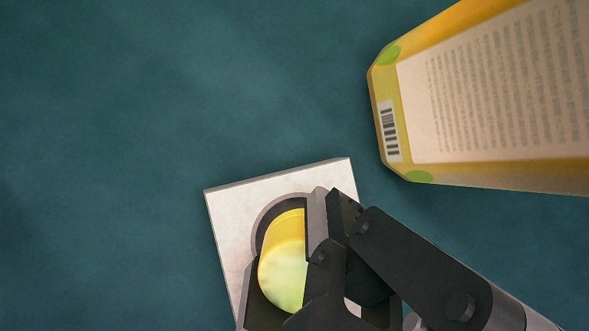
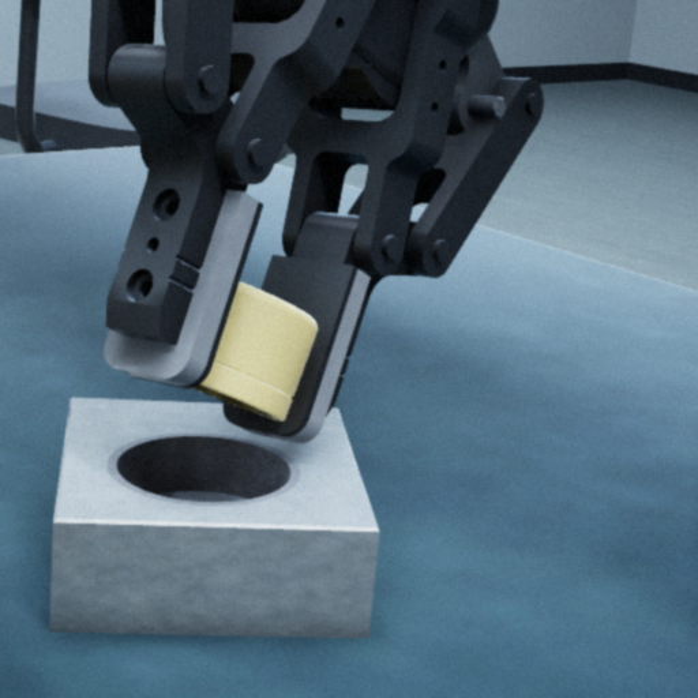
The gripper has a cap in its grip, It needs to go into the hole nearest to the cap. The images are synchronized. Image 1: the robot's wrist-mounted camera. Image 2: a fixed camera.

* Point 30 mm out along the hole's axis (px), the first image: (315, 253)
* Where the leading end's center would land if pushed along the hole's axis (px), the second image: (204, 468)

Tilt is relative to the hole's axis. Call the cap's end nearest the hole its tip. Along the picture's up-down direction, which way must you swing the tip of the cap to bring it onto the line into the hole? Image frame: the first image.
Downward

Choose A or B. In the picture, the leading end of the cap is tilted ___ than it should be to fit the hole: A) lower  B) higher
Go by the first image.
B
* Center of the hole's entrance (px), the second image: (204, 467)
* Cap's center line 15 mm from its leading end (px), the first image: (303, 269)
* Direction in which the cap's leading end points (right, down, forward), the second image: [-0.37, 0.92, -0.10]
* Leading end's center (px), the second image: (209, 391)
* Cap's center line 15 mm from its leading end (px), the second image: (237, 322)
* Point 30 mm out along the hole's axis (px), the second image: (213, 325)

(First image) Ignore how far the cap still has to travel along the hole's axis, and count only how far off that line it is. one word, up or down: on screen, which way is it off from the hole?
up
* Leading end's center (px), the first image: (306, 245)
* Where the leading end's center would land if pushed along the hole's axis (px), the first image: (298, 238)
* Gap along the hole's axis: 16.5 mm
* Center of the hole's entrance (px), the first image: (298, 240)

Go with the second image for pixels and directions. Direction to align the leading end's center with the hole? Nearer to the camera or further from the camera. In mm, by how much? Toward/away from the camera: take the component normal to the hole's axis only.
0.6 mm further

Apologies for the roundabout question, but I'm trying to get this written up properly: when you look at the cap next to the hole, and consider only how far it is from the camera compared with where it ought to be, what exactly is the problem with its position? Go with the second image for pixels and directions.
It's too close to the camera

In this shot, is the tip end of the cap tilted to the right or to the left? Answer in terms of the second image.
It's tilted to the left.

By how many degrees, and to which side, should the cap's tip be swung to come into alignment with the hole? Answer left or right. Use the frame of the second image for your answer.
19 degrees, right
